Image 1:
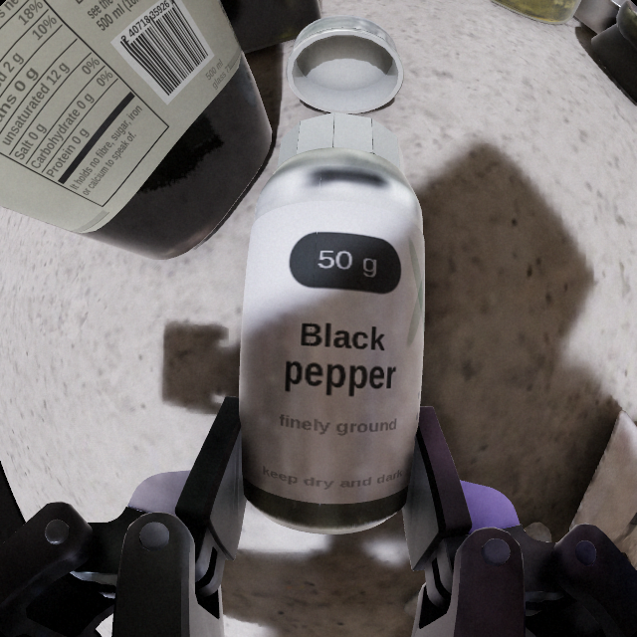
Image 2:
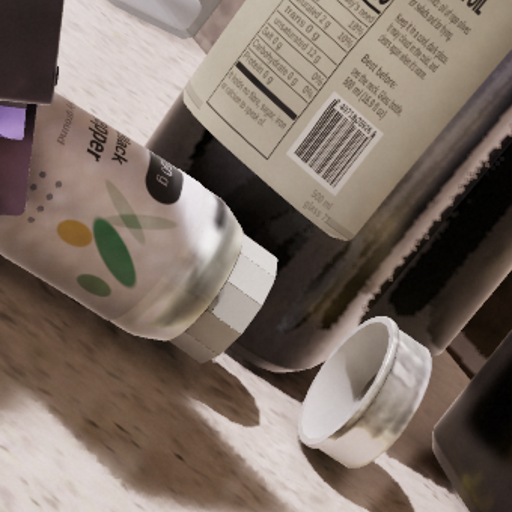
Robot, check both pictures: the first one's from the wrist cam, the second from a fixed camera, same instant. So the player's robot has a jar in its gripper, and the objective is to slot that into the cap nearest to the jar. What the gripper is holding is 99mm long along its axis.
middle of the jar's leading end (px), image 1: (341, 155)
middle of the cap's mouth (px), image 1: (345, 75)
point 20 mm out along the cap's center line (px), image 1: (346, 110)
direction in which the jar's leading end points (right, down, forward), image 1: [0.06, -0.99, 0.14]
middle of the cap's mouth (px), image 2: (346, 380)
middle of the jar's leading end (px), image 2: (234, 307)
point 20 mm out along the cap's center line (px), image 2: (291, 341)
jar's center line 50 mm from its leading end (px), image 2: (92, 205)
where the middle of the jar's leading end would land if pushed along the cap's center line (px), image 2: (340, 382)
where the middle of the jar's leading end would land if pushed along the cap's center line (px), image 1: (340, 80)
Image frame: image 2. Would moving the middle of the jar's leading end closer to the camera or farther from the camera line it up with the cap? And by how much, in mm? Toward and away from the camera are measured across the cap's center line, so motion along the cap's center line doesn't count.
closer, 2 mm
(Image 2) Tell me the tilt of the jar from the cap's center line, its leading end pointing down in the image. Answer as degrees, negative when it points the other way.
1
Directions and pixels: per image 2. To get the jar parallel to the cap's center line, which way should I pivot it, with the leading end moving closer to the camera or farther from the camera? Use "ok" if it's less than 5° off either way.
ok
